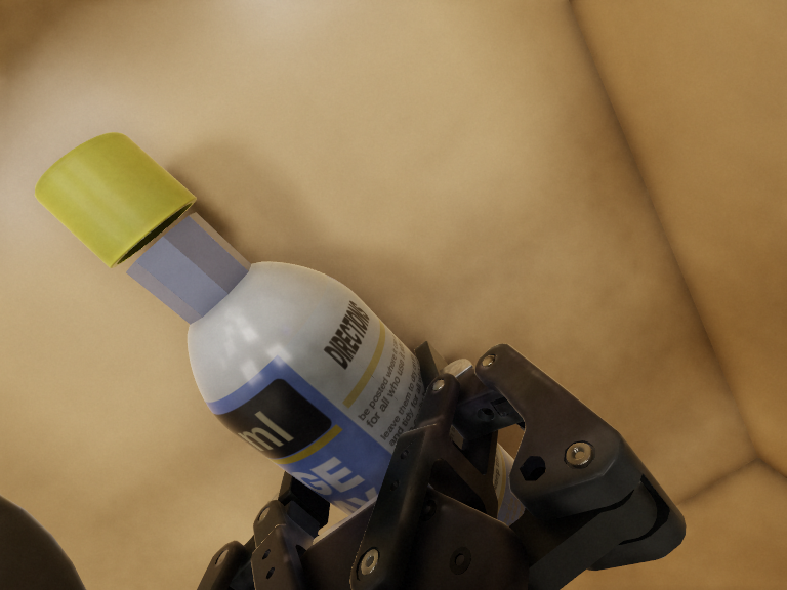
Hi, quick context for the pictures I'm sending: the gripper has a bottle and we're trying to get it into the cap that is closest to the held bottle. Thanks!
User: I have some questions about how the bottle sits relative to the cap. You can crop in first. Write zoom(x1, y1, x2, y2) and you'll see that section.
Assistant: zoom(100, 80, 460, 440)
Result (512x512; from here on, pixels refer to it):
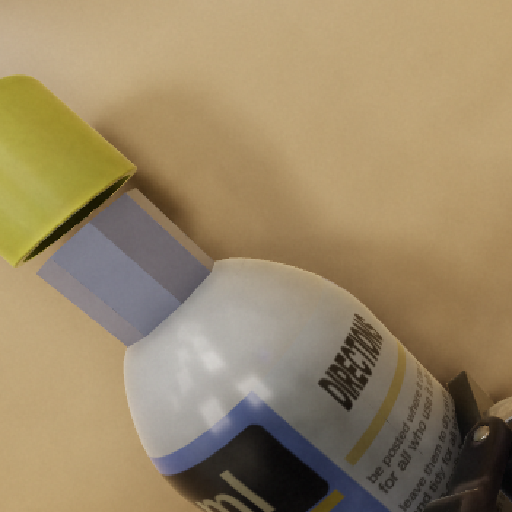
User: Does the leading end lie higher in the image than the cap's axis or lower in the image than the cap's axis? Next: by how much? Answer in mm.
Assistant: 0.6 mm lower
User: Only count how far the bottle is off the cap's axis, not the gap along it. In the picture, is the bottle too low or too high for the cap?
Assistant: It's too low in the picture.
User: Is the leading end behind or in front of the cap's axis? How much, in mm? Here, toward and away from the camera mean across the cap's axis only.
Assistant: Hard to tell from this view: somewhere between 16.0 mm in front and 3.0 mm behind. I'd look again from closer, or from another side.
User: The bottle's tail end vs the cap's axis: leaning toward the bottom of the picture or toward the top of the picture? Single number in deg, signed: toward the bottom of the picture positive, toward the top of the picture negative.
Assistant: -1
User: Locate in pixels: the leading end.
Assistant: (87, 228)
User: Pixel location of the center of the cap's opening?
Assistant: (79, 217)
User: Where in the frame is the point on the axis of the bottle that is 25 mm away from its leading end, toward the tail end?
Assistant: (174, 304)
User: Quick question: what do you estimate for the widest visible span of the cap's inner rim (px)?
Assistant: 138
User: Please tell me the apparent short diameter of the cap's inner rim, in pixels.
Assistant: 10
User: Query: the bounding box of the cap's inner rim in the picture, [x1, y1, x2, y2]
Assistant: [23, 174, 130, 261]
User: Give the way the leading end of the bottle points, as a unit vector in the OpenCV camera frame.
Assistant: [-0.62, -0.69, -0.38]
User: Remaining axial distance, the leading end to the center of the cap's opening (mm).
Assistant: 3.1 mm
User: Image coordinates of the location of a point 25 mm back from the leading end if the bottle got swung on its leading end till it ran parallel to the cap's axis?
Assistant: (173, 306)
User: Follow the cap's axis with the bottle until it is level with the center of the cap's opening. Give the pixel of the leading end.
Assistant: (76, 218)
